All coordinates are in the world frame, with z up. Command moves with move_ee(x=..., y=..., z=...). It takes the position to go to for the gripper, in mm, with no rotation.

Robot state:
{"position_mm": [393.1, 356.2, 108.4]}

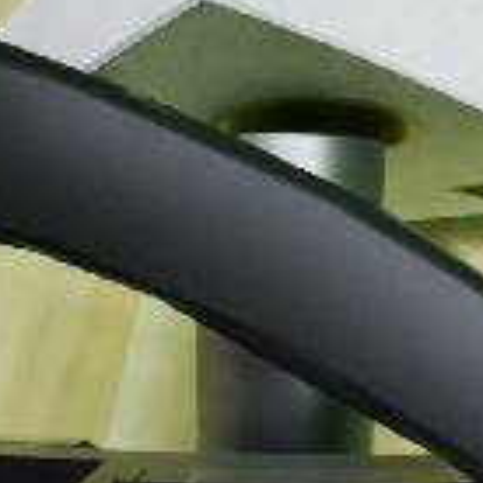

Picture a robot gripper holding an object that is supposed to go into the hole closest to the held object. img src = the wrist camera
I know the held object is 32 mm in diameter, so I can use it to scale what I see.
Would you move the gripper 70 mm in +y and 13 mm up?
move_ee(x=393.1, y=426.2, z=121.4)
